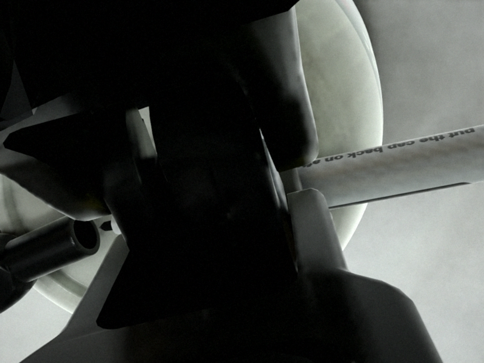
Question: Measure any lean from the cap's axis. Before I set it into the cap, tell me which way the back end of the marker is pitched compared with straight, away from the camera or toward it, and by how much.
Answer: Away from the camera by 4°

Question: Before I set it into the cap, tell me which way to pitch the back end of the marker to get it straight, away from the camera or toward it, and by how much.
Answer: Toward the camera by 4°

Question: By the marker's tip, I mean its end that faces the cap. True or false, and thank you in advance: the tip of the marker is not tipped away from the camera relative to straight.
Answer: True

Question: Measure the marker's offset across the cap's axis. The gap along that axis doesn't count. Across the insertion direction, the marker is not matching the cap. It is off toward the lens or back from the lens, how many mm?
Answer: Toward the lens, 2 mm.

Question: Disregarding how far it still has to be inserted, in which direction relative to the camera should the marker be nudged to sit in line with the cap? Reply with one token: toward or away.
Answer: away

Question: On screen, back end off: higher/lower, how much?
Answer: Lower, 11°

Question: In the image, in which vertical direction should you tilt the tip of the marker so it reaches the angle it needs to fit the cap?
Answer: Down

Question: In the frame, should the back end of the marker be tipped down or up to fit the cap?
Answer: up
